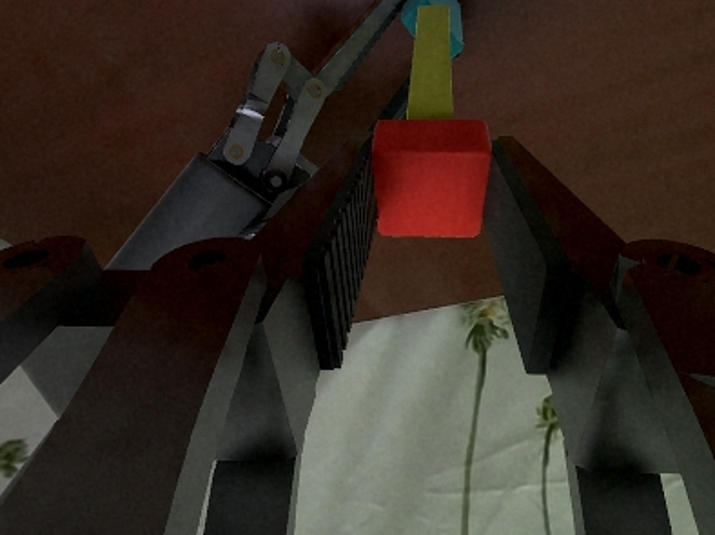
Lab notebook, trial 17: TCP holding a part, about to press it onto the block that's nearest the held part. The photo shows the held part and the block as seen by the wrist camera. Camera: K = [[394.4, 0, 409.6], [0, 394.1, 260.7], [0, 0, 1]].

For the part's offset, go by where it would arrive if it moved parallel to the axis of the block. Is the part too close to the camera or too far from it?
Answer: Too close

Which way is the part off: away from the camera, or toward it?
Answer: toward
